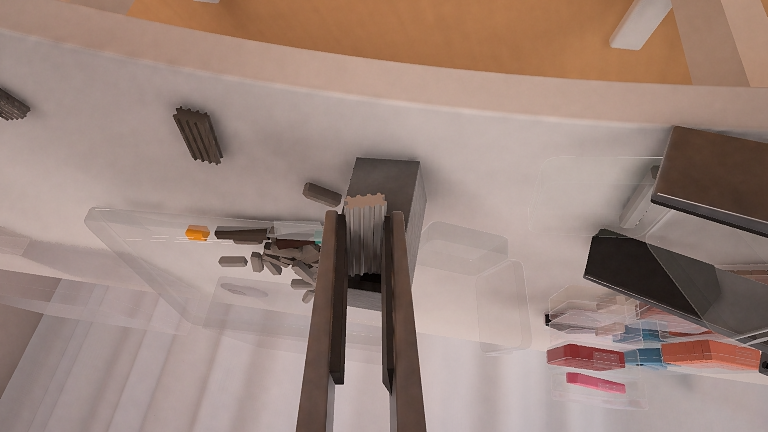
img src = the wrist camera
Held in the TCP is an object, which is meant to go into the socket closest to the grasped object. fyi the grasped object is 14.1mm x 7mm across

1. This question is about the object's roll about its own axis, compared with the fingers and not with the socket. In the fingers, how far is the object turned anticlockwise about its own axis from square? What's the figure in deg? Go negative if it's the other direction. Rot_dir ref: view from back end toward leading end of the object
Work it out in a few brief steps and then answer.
Across its leading end, its midline runs from (347, 270) to (381, 265)
Square in the fingers, that would run from (346, 267) to (381, 268)
So it's rolled about 11° anticlockwise
Answer: +11

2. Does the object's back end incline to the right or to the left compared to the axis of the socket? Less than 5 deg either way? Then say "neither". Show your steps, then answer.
Leading end at (364, 267)
30 mm back along its center line: (365, 213)
If it were straight, that would be at (344, 239)
The difference has a component of 18.4 px to the right
At about 2.85 px/mm, that's 18.4 / 2.85 = 6.5 mm
Its back end leans asin(6.5 / 30) = 13° that way, so its leading end points to the left
Answer: Right

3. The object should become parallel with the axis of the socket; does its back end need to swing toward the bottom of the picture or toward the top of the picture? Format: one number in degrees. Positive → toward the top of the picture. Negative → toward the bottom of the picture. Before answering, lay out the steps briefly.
Leading end at (364, 267)
30 mm back along its center line: (365, 213)
If it were straight, that would be at (344, 239)
The difference has a component of 26.8 px toward the top of the picture
At about 2.65 px/mm, that's 26.8 / 2.65 = 10.1 mm
Its back end leans asin(10.1 / 30) = 20° that way, so its leading end points toward the bottom of the picture
Answer: -20

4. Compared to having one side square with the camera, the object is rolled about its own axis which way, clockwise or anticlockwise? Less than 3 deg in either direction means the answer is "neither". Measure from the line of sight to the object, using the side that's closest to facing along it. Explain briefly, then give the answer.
Across its leading end, its midline runs from (347, 270) to (381, 265)
Square to the camera, that would run from (346, 267) to (381, 268)
So it's rolled about 11° anticlockwise
Answer: Anticlockwise

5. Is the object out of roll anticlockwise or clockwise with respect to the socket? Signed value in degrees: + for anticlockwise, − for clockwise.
+25

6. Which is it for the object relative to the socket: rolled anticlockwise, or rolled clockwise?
Anticlockwise

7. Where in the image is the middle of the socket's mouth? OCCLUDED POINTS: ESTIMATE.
(366, 269)

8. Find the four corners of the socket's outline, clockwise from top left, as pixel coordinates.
(349, 255), (389, 260), (384, 284), (344, 278)

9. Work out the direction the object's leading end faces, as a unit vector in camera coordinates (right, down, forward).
[-0.04, 0.72, 0.69]

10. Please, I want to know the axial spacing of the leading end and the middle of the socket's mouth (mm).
3.3 mm

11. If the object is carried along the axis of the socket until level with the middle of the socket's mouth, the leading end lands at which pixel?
(366, 270)
